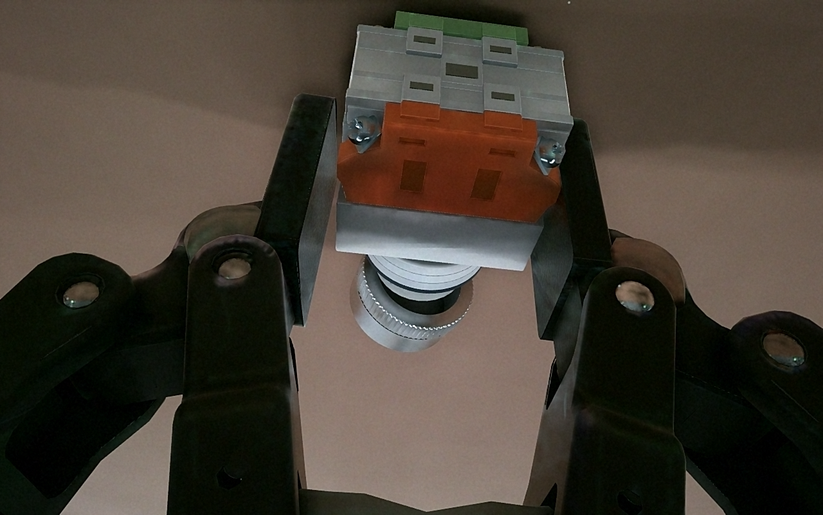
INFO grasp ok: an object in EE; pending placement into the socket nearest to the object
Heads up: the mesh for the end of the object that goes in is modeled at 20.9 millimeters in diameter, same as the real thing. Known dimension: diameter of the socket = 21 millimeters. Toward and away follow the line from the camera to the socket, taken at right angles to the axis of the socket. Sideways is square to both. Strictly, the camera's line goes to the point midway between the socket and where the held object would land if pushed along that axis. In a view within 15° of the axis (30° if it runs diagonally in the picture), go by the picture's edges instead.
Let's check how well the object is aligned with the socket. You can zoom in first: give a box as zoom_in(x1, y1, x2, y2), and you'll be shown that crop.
zoom_in(230, 0, 680, 450)
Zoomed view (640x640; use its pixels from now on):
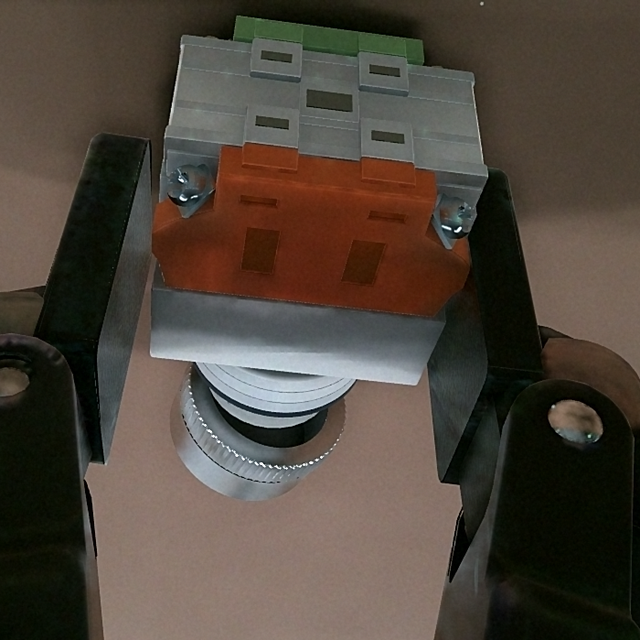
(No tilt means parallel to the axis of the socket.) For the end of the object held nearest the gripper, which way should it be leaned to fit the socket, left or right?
right
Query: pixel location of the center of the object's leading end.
(269, 374)
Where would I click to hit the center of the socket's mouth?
(270, 391)
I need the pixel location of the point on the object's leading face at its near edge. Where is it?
(239, 421)
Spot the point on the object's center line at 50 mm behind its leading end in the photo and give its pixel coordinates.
(322, 134)
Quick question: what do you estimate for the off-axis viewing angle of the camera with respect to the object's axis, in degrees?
35°
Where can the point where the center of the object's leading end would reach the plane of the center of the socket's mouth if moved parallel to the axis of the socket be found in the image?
(260, 388)
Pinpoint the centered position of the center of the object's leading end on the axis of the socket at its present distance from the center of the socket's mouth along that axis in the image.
(279, 378)
